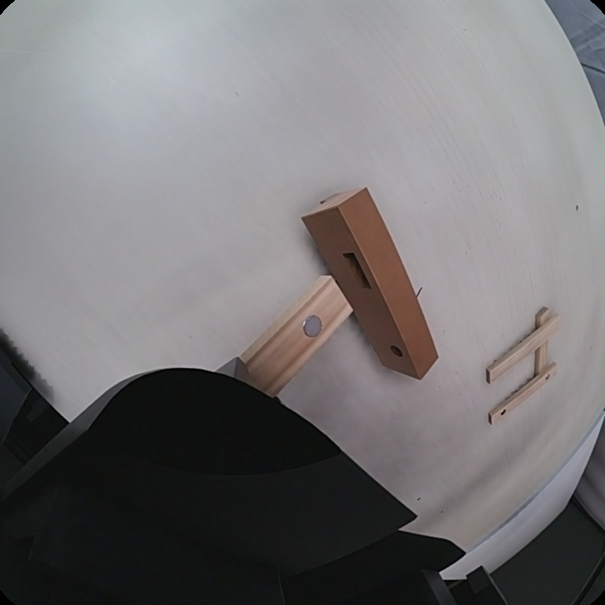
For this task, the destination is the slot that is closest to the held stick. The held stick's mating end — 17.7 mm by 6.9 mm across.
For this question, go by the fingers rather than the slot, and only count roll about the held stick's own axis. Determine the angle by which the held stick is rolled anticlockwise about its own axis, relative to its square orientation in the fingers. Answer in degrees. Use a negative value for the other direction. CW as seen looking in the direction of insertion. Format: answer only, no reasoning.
0
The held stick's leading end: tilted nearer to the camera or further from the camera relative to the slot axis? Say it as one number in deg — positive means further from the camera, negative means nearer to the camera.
2
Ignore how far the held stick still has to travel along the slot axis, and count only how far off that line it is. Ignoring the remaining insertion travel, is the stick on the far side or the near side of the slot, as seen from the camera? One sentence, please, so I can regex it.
It is on the near side.
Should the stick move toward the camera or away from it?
away
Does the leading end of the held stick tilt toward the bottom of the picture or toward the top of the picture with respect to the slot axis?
Up
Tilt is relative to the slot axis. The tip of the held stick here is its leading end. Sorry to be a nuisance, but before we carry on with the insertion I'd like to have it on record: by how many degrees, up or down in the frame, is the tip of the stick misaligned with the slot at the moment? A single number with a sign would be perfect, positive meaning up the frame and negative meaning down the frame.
+5°
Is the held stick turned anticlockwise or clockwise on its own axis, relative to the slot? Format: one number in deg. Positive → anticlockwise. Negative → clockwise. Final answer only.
-1
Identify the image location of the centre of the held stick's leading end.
x=337, y=293
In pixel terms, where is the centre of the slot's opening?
x=357, y=271
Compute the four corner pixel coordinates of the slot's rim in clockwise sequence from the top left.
x=342, y=253, x=353, y=252, x=371, y=288, x=360, y=287
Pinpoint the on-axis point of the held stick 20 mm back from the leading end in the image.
x=303, y=328
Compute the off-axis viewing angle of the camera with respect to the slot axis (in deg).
59
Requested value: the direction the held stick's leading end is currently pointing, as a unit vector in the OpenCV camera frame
[0.66, -0.66, 0.36]
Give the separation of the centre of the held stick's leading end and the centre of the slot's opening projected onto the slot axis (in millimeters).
19
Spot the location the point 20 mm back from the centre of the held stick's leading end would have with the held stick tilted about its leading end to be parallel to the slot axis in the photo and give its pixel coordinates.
x=299, y=325
